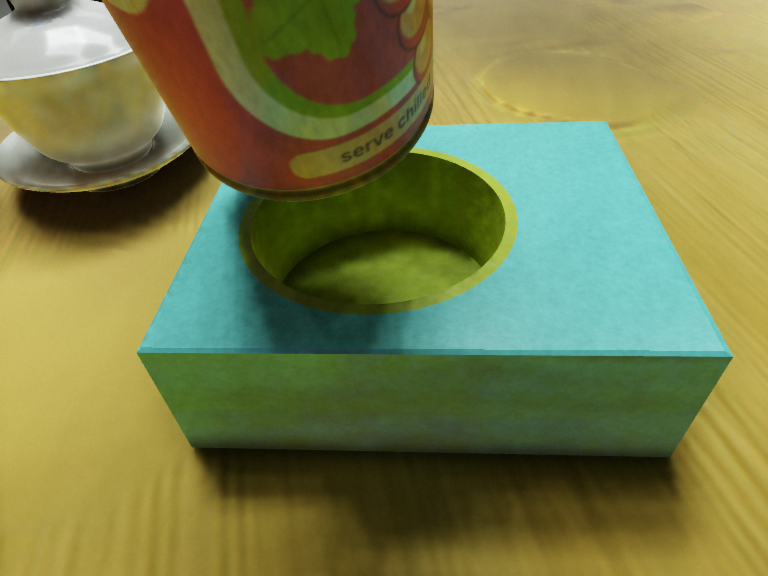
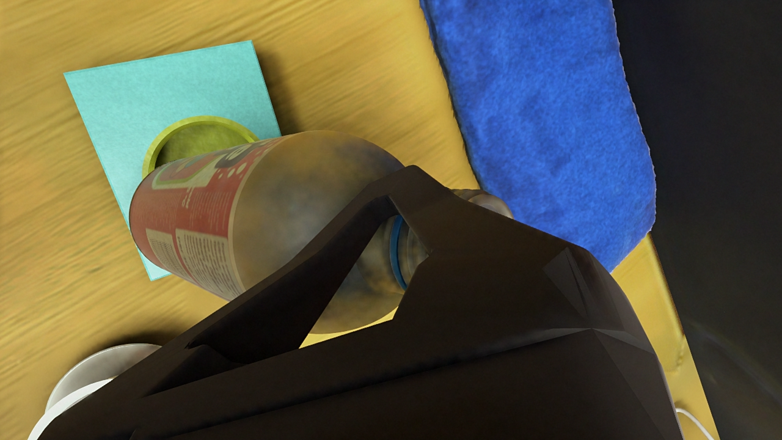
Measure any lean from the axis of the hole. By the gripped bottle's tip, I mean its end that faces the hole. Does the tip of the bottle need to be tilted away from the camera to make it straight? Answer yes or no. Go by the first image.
no

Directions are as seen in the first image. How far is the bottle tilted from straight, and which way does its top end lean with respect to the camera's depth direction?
19 degrees, top end toward the camera

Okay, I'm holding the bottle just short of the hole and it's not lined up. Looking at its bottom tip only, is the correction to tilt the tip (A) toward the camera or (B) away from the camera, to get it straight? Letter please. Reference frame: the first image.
A

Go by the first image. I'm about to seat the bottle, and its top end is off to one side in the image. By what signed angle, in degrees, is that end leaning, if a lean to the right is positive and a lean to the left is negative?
-5°

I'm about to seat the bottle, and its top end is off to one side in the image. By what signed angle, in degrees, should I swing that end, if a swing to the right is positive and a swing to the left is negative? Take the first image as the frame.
5°

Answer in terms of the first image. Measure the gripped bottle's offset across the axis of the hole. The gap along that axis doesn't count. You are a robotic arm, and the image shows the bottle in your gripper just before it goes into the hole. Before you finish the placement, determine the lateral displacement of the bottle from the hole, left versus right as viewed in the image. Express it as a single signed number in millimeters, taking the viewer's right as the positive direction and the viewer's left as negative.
-14 mm

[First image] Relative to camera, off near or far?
Far

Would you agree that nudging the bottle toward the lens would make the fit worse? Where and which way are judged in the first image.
No

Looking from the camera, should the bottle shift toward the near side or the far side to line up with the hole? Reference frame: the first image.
Near side
